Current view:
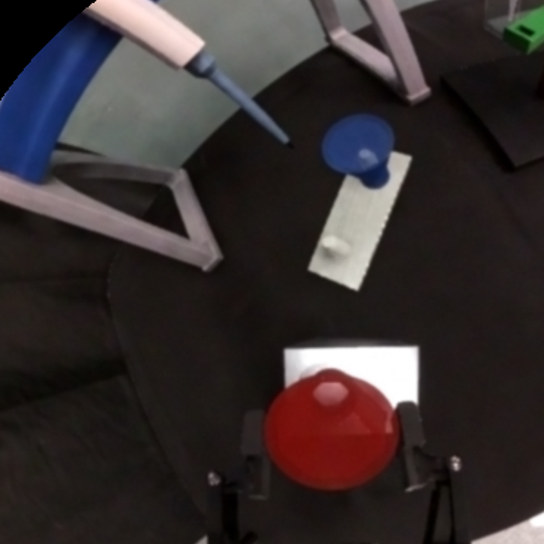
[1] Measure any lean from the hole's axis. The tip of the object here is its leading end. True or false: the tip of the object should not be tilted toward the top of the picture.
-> True

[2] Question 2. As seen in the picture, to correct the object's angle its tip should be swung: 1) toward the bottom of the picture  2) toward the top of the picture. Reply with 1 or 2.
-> 1

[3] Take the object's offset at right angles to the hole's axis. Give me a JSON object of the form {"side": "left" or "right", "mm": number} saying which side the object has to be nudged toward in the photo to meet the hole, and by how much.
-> {"side": "left", "mm": 2.9}

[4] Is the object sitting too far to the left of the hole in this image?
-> No

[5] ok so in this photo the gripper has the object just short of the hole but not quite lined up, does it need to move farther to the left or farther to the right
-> farther to the left
